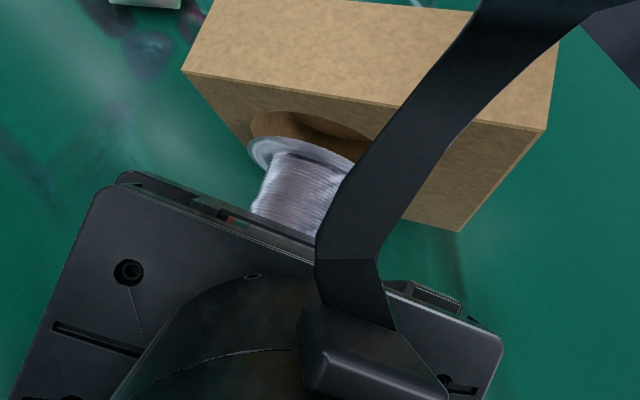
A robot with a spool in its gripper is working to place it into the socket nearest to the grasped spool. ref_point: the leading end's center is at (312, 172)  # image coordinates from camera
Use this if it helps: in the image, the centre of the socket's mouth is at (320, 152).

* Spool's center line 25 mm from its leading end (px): (293, 218)
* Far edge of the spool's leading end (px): (305, 191)
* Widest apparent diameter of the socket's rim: 148 px
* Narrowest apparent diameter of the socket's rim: 56 px
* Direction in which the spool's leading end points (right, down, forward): [0.34, -0.90, 0.28]
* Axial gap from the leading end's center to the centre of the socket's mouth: 6.9 mm
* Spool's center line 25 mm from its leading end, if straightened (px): (296, 220)
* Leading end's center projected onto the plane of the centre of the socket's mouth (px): (316, 159)
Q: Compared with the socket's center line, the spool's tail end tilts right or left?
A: Left
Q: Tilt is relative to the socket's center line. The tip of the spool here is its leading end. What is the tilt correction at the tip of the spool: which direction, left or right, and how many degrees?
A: Left, 3°
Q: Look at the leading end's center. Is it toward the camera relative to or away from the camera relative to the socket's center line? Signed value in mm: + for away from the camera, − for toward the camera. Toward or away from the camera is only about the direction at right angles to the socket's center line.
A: 10.5
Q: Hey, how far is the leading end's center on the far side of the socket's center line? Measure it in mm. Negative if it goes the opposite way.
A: 10.5
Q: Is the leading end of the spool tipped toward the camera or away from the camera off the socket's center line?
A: Away
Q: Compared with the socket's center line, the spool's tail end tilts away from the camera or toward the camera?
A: Toward
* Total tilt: 3°
